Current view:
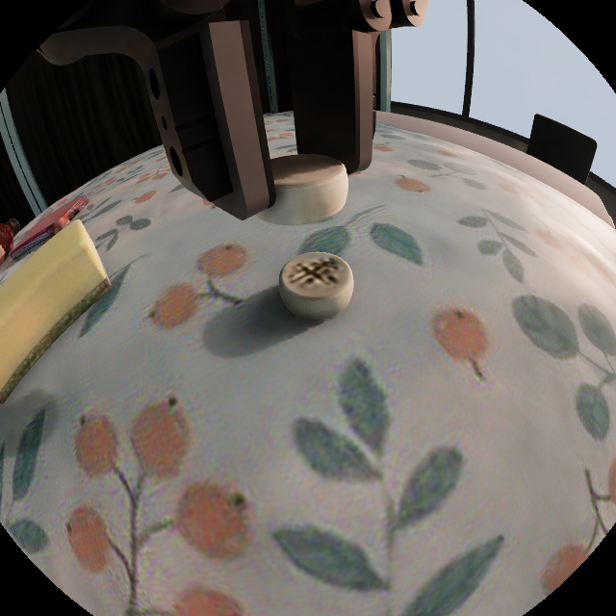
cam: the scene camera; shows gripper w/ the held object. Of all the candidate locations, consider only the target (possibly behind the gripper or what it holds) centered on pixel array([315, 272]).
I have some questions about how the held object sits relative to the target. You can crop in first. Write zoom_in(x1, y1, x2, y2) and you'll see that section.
zoom_in(180, 90, 410, 320)
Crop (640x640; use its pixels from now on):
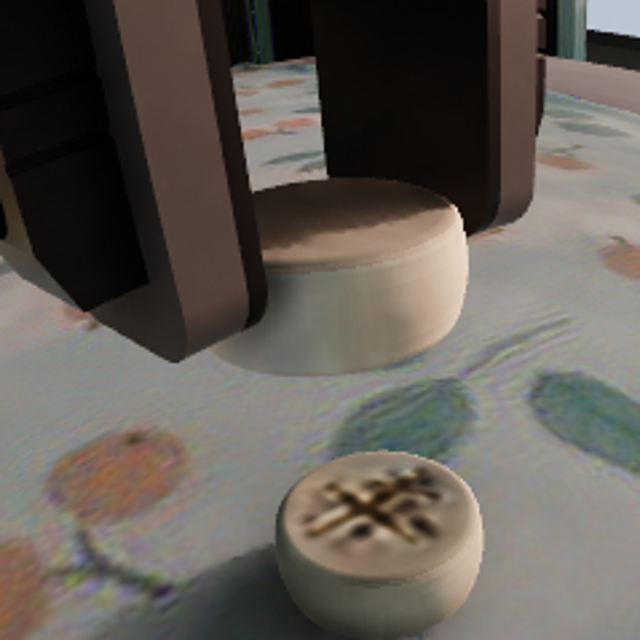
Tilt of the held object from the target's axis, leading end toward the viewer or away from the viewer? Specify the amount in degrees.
1° away
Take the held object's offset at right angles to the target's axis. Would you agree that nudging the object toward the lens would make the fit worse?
Yes
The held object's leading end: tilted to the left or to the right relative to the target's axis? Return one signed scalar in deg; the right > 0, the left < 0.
0
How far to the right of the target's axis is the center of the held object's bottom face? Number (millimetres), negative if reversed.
-3.2
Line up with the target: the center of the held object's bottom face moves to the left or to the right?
Right
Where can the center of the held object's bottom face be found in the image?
(329, 315)
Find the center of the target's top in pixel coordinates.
(376, 508)
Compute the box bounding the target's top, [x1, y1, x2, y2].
[275, 447, 478, 583]
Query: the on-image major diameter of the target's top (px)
205
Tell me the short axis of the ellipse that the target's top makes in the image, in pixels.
136
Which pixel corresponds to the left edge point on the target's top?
(273, 517)
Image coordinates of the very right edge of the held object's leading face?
(460, 306)
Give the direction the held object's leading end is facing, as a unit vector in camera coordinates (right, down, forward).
[0.07, 0.64, 0.76]
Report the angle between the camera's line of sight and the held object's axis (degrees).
64
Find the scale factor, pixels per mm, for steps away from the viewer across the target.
5.7
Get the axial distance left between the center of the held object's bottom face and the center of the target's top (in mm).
25.7
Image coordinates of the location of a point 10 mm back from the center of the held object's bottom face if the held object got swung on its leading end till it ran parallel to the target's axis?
(318, 212)
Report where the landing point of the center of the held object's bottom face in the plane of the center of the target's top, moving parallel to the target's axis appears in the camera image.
(349, 522)
